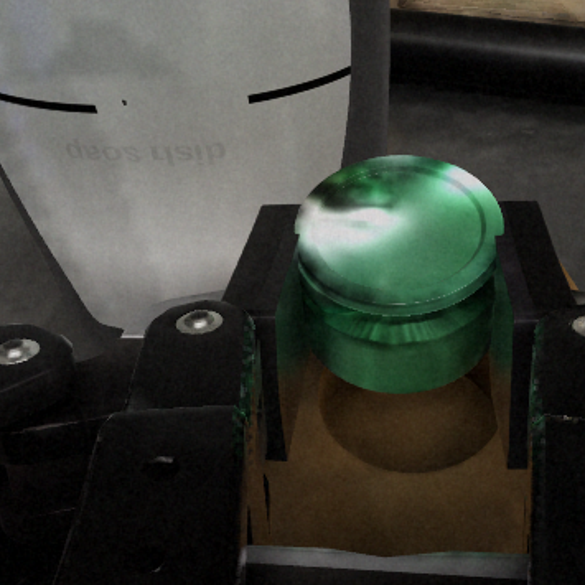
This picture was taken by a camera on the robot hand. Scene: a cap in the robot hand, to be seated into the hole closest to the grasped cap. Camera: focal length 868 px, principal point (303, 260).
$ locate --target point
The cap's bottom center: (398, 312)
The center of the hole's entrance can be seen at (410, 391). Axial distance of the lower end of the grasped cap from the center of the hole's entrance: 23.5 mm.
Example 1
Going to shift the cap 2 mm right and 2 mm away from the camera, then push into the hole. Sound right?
Not yet. Tilt the cap's rear end 3° away from the camera, pivoting on its bottom. Then make that move, and push it straight in.
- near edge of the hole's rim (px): (412, 473)
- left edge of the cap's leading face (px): (301, 314)
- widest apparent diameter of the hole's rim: 187 px
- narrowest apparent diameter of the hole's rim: 151 px
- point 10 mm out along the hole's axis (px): (410, 355)
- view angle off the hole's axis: 37°
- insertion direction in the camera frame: [0.09, 0.71, 0.70]
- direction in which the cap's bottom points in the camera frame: [0.10, 0.67, 0.74]
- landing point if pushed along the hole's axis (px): (400, 401)
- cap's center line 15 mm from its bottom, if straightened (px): (397, 243)
